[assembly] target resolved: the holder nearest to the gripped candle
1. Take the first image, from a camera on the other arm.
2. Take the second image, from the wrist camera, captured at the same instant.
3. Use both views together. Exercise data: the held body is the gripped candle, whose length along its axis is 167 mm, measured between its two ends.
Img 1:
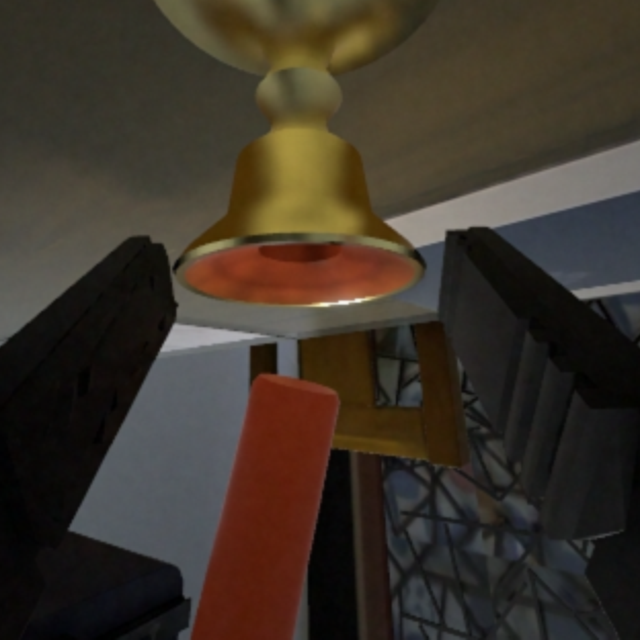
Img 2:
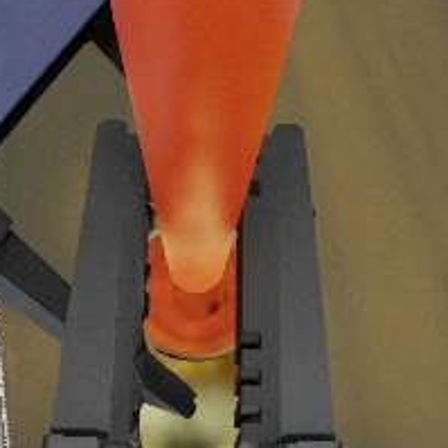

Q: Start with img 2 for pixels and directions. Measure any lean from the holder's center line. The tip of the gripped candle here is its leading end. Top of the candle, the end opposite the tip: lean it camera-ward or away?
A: Away

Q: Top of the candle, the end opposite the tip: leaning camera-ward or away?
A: Camera-ward
